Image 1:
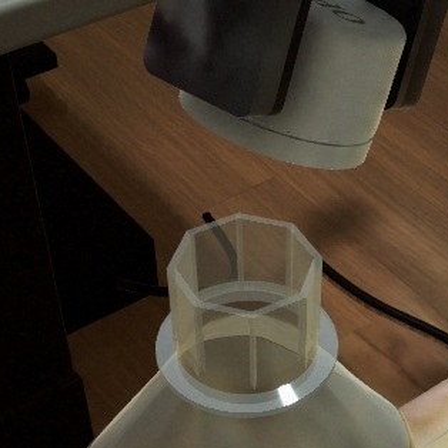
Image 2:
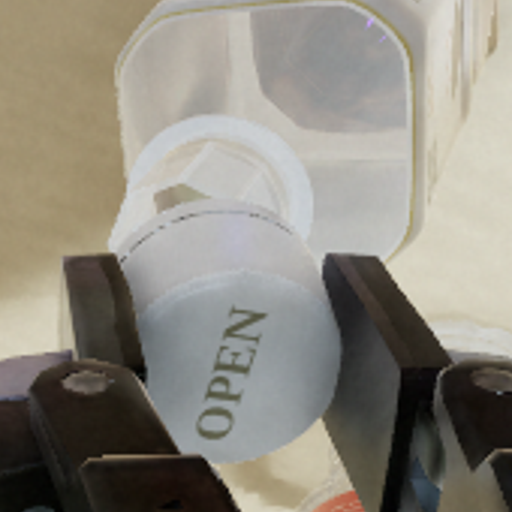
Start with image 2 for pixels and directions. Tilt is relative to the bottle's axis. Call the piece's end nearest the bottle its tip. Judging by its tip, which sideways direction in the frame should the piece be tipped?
Right

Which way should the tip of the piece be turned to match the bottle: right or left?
Right

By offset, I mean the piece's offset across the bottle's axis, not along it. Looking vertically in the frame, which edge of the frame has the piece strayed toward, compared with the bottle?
The top edge

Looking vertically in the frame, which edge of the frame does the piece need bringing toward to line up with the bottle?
The bottom edge

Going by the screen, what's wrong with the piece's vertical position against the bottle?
It's high

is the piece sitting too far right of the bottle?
yes

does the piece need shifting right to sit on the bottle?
no

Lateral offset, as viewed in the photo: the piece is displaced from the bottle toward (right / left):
Right
